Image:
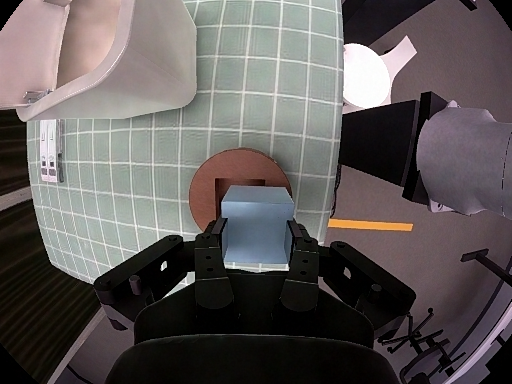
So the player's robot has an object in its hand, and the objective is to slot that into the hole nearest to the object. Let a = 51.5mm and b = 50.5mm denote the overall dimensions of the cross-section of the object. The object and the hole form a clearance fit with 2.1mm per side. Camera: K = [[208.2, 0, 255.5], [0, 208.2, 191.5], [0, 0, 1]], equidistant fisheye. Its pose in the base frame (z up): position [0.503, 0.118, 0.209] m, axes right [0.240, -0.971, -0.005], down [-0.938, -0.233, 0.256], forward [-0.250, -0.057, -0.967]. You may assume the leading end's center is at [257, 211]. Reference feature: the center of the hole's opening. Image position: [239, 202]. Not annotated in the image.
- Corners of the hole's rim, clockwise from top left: [214, 178], [265, 179], [263, 225], [216, 223]
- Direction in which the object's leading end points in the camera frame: [0.01, -0.25, 0.97]
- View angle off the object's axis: 20 deg
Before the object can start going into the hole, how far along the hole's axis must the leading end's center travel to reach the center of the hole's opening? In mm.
Can't tell exactly from this far: roughly 15 to 40 mm. A closer look would settle it.
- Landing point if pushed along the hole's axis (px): [256, 200]
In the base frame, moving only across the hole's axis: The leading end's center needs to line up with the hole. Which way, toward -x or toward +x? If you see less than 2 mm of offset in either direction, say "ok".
-x
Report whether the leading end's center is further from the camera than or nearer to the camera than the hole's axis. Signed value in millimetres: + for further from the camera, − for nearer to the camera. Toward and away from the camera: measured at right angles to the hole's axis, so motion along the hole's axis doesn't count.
-4.6
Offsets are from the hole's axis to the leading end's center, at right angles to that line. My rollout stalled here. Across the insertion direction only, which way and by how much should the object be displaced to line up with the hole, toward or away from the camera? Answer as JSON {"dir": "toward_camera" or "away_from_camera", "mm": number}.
{"dir": "away_from_camera", "mm": 4.6}
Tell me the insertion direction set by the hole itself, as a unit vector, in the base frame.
[0.00, 0.00, -1.00]
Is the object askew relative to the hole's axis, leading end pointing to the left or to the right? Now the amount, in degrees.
0 deg
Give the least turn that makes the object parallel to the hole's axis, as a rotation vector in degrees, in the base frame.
[0, 0, 0]
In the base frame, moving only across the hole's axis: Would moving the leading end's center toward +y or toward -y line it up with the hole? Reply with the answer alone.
+y
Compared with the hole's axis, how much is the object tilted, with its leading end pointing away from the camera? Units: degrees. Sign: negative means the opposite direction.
0
